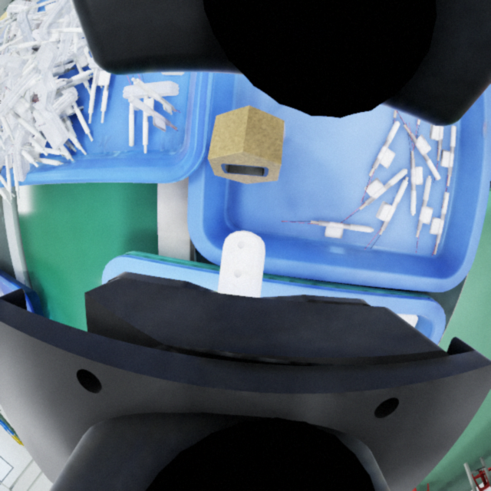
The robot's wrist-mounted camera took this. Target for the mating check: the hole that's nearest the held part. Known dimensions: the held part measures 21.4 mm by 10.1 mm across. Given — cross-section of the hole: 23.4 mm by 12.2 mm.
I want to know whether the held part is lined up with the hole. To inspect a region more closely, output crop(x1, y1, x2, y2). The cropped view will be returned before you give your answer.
crop(150, 110, 350, 310)
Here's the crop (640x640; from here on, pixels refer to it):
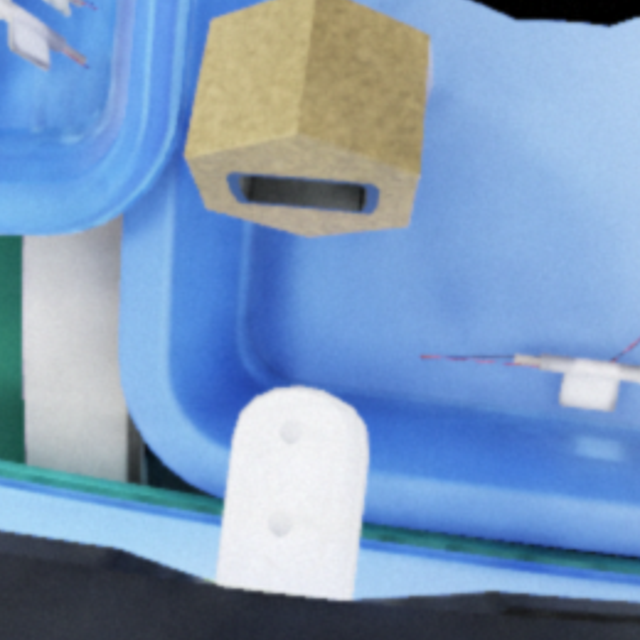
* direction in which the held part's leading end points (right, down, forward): [0.11, -0.99, 0.10]
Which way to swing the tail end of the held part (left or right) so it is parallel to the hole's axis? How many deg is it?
0.0°
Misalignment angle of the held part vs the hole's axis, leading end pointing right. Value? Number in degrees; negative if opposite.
0.0
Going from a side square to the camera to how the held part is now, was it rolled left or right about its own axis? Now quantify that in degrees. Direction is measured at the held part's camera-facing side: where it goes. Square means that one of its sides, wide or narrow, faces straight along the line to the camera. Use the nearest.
left, 21.7°
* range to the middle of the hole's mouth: 14.9 cm
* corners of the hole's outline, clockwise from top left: [236, 175], [367, 186], [365, 212], [244, 201]
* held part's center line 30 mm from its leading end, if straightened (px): [286, 574]
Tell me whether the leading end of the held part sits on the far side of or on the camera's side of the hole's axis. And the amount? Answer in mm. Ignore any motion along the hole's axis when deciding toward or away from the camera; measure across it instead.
camera's side, 8.9 mm
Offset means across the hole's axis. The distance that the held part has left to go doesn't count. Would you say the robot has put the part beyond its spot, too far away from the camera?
No
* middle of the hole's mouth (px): [303, 193]
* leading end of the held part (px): [307, 390]
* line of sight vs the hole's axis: 66.4°
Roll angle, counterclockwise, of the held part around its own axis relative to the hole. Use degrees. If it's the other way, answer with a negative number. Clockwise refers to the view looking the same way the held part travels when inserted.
+18.4
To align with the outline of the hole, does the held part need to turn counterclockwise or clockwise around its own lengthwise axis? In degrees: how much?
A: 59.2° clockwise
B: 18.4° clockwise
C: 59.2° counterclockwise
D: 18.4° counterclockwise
B
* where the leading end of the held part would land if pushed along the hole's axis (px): [332, 176]
